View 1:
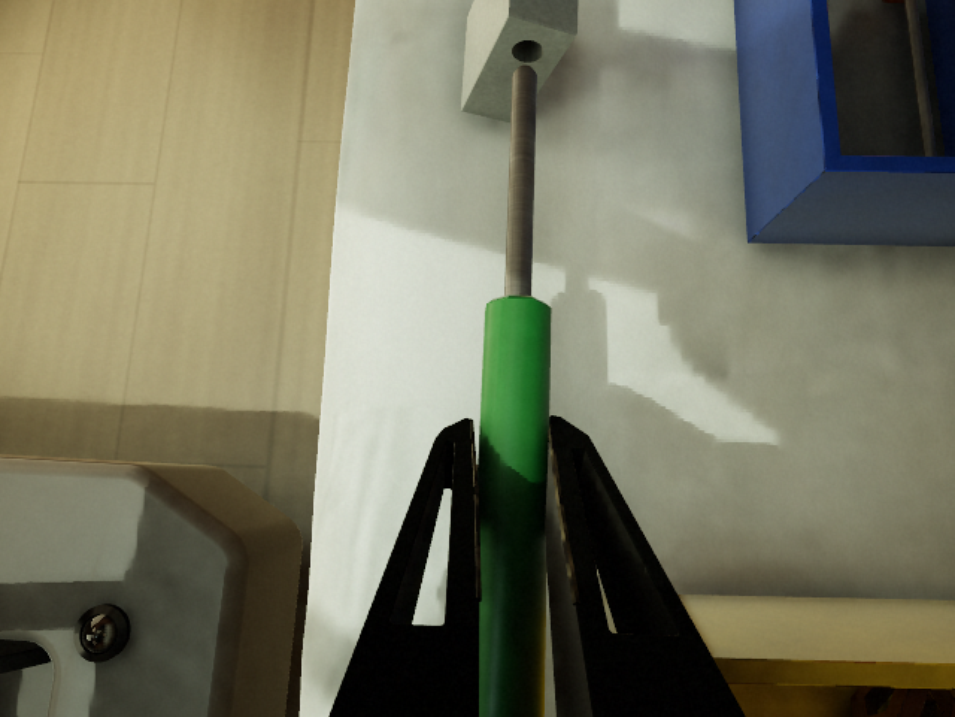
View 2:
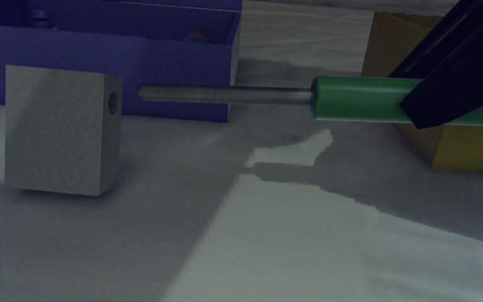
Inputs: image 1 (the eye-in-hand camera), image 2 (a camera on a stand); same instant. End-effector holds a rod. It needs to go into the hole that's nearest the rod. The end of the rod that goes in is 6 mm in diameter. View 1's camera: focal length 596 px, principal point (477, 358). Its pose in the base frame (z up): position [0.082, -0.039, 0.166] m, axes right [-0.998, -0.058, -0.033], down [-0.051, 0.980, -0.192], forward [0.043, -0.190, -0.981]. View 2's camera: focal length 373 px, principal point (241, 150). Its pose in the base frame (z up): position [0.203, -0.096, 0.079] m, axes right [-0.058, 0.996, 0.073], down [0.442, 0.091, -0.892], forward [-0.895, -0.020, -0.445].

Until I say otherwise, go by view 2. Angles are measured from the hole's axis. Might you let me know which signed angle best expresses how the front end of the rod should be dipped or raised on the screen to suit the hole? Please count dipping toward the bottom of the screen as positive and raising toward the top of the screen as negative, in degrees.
-3.0°

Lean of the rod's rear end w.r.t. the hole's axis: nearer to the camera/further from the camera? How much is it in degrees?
0.3° nearer

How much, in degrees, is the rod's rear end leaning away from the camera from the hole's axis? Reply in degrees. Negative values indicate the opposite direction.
-0.3

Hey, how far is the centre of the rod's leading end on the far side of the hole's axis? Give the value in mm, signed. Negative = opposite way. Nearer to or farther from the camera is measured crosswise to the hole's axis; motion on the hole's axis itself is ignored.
-2.4

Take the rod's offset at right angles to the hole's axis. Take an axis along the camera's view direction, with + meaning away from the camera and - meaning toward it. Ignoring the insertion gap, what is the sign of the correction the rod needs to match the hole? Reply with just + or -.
+
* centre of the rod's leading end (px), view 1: (525, 69)
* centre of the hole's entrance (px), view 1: (527, 51)
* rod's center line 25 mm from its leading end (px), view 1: (522, 161)
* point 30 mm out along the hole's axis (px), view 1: (522, 159)
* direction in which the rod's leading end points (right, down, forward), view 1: [0.05, -0.97, 0.24]
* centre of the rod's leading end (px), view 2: (137, 91)
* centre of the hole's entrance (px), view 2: (112, 103)
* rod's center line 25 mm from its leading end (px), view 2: (209, 93)
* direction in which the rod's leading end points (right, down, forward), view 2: [-1.00, -0.04, 0.03]
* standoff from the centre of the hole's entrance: 9.3 mm
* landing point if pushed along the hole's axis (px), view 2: (111, 89)
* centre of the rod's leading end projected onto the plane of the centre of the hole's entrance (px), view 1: (526, 36)

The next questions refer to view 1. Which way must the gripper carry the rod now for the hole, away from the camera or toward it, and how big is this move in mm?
Away from the camera, 5.5 mm.
